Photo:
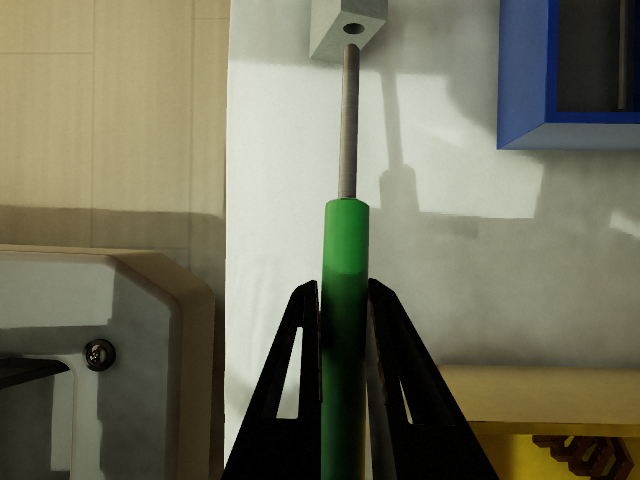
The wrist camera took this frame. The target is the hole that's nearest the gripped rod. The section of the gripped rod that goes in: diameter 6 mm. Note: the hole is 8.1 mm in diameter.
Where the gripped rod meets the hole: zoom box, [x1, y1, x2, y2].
[260, 0, 430, 170]
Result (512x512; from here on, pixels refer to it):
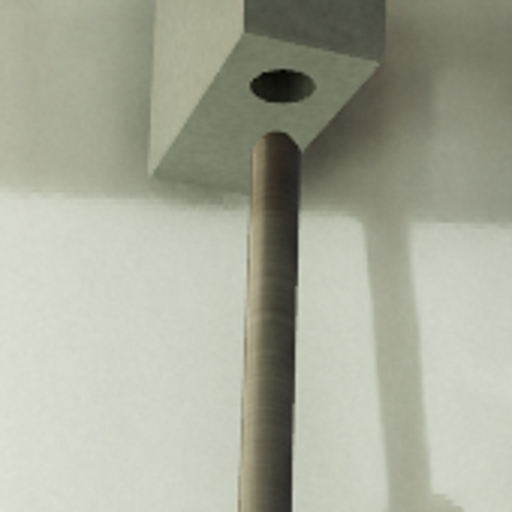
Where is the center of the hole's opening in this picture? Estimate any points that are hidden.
[282, 87]
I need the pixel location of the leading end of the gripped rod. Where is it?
[276, 140]
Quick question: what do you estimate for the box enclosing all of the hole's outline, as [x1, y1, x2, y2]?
[250, 69, 315, 103]
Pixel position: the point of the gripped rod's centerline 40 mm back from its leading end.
[267, 444]
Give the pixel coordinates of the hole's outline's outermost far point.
[281, 103]
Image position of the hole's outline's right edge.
[315, 87]
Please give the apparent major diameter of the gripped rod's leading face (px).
45 px
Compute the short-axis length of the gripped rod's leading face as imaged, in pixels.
32 px
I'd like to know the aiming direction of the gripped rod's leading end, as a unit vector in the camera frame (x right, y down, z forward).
[0.05, -0.97, 0.24]
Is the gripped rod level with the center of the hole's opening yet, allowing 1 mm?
no
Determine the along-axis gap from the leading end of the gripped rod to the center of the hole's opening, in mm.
9 mm
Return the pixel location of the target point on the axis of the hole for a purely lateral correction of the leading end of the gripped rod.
[279, 161]
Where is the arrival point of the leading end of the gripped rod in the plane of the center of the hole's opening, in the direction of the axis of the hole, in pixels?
[280, 63]
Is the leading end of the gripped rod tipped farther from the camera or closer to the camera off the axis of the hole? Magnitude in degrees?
farther, 14°
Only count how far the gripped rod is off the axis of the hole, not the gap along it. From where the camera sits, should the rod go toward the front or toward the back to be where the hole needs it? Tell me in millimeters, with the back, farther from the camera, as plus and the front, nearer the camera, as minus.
+5 mm
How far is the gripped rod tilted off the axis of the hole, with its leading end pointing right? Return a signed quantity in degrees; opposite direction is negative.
-1
